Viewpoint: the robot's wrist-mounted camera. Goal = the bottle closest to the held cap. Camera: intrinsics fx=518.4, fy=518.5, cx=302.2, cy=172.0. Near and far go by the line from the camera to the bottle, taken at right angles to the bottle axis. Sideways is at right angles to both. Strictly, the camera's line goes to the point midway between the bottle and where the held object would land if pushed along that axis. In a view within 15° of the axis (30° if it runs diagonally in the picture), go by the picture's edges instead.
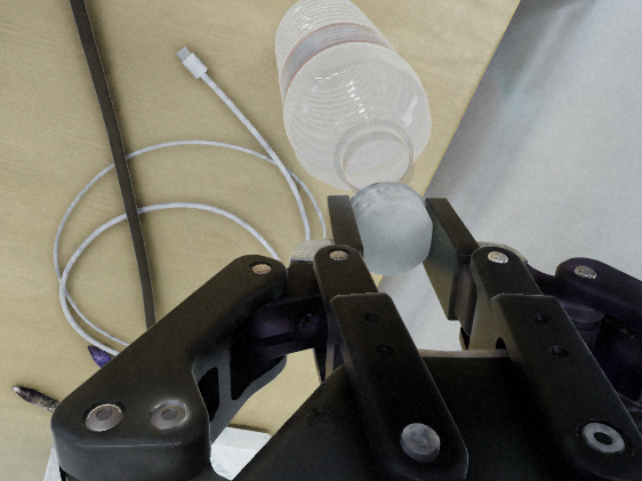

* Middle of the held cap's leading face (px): (384, 221)
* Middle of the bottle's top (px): (375, 161)
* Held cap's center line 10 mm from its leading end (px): (390, 236)
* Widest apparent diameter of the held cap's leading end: 89 px
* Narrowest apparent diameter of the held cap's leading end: 78 px
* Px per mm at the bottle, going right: 2.7
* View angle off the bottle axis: 30.0°
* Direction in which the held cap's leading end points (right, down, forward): [-0.03, -0.36, 0.93]
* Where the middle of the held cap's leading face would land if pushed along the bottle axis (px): (366, 175)

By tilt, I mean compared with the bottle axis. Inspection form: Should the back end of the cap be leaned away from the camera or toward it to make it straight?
The back end should be leaned 8.0° away from the camera.

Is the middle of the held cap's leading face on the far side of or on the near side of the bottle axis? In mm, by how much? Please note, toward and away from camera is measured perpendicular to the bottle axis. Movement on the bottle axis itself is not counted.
Far side, 4 mm

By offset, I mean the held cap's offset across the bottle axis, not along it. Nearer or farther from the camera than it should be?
farther
